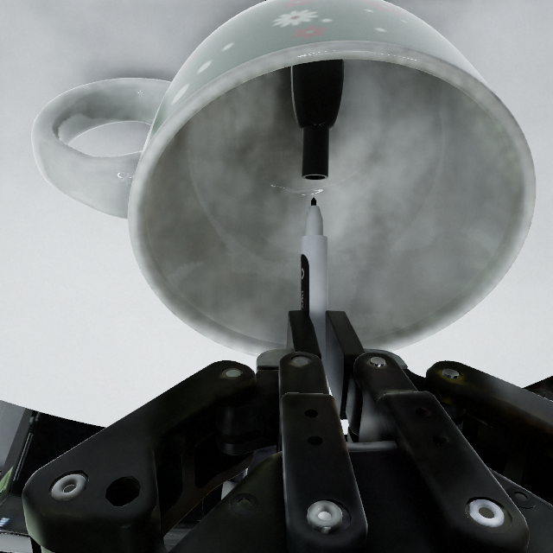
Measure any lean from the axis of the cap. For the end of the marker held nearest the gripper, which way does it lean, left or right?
right
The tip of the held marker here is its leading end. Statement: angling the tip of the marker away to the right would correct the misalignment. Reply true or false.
true
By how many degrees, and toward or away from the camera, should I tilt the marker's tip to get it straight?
7 degrees, toward the camera.
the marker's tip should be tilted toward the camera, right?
yes
